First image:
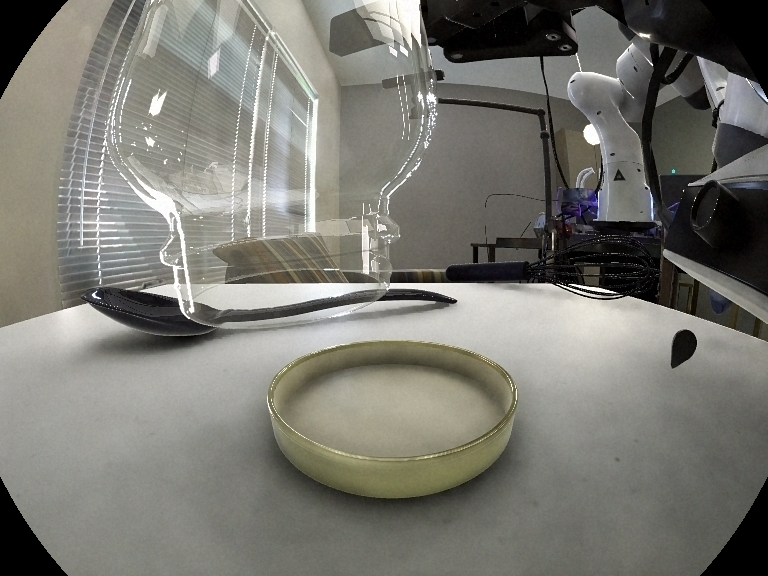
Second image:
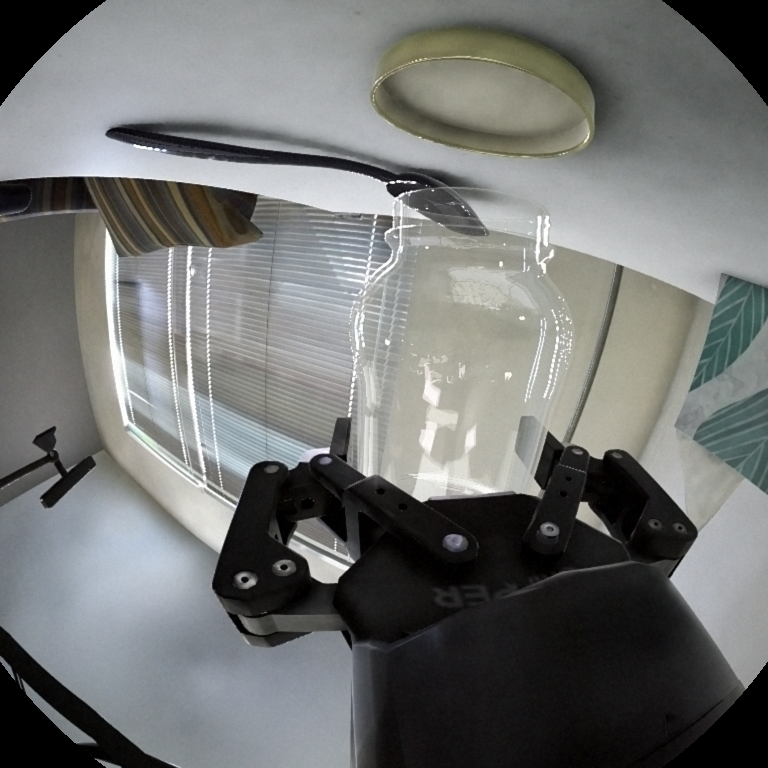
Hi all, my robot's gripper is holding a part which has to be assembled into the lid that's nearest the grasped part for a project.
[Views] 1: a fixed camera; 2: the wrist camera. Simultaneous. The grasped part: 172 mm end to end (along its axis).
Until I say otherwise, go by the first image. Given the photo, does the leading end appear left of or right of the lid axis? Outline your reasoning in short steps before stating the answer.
Leading end at [284, 290], lid at [392, 379]
Gap along the axis ≈ 23.3 mm
Pushed straight in, it lands at [291, 367]
Its miss has a component of 100.8 px left
Scale that way ≈ 3.58 px/mm
Offset = 100.8 / 3.58 = 28.2 mm
Answer: Left
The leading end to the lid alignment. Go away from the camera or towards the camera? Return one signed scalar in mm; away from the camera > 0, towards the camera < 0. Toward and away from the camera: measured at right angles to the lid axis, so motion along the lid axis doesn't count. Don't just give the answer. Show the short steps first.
The first image: leading end at [284, 290], lid at [392, 379]
The second image: leading end at [472, 205], lid at [481, 118]
Let g be the gap along the axis, d the offset away from the first image's camera, and s the offset to the right in the first image
s ≈ -28.2 mm
In the first image it looks 23.3 mm out along the axis: 0.9 g + 0.44 d + 0.09 s = 23.3
In the second image it looks 0.9 mm across the axis (right is positive): -0.92 d - 0.4 s = 0.9
Solving: g = 23.2 mm, d = 11.3 mm
Answer: -11.3
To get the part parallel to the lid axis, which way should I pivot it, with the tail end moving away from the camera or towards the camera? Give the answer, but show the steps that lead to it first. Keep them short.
If it were straight, the part would be seen about 82° from end-on
It's seen about 76° from end-on
Its tail end leans 82 - 76 = 6° towards the camera, so its leading end points away from the camera
Answer: Away
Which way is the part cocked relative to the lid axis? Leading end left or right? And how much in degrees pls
2 degrees right
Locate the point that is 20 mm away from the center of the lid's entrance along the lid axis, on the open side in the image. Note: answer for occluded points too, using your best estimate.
[392, 306]
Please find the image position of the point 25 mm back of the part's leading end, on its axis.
[277, 198]
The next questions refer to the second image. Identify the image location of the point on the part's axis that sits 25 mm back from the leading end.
[468, 269]
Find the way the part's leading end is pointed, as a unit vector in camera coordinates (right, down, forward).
[0.04, -0.94, -0.35]
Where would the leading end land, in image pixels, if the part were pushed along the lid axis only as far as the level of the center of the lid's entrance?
[479, 151]
